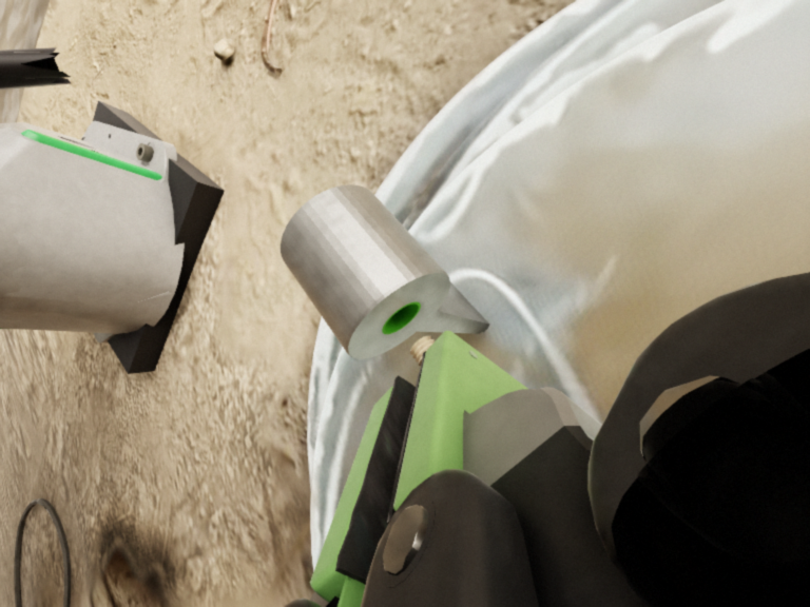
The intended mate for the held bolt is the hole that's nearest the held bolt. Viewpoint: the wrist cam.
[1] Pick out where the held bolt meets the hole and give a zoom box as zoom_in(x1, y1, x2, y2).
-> zoom_in(340, 270, 450, 380)
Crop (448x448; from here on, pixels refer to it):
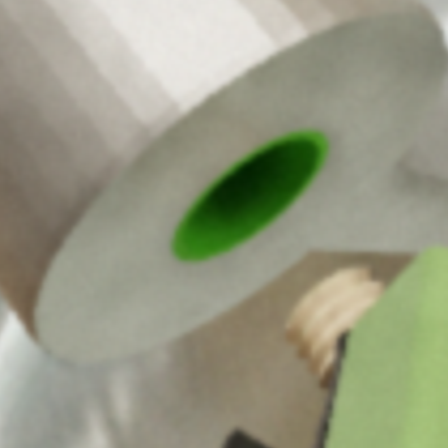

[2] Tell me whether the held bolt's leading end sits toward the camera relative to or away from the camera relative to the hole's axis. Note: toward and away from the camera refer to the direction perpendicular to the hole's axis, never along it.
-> away

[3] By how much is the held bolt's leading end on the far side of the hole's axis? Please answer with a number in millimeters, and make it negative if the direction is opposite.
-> 4.3
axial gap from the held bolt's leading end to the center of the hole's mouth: 5.4 mm
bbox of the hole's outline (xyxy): [182, 138, 318, 254]

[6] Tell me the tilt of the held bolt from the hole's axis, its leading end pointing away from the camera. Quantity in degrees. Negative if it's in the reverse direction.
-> 3
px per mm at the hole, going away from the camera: 7.1

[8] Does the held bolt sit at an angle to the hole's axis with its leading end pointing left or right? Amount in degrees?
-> right, 1 degree
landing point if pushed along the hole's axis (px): [265, 223]
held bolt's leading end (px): [325, 298]
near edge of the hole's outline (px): [231, 172]
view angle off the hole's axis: 69 degrees
